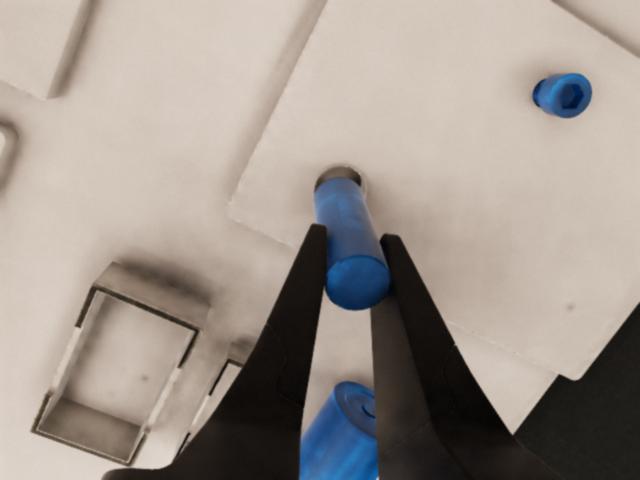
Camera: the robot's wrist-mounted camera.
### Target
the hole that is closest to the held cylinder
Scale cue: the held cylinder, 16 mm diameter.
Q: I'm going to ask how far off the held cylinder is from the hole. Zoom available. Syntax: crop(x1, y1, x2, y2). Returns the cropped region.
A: crop(260, 140, 420, 300)
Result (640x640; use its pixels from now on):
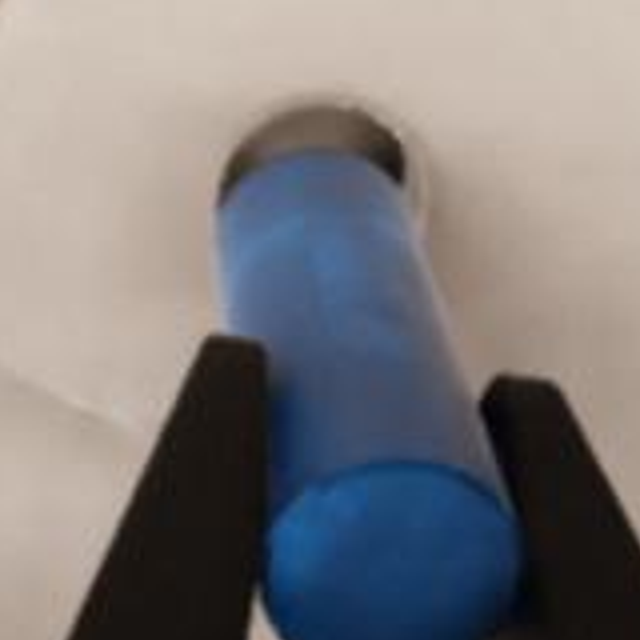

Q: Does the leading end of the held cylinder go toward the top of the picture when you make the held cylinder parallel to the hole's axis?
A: No
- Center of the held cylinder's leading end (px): (313, 238)
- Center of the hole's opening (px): (322, 208)
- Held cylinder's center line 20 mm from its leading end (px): (340, 354)
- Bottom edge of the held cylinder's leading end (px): (310, 328)
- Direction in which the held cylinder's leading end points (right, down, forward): [-0.07, -0.48, 0.88]
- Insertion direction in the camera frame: [-0.05, -0.32, 0.94]
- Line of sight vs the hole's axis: 15 degrees
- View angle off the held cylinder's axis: 25 degrees

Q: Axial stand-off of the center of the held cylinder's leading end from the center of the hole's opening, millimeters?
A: Hard to tell from nearly end-on: about 0 to 12 mm. A look from the side would settle it.
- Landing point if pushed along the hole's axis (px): (305, 216)
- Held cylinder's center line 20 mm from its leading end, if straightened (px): (338, 309)
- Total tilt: 10 degrees
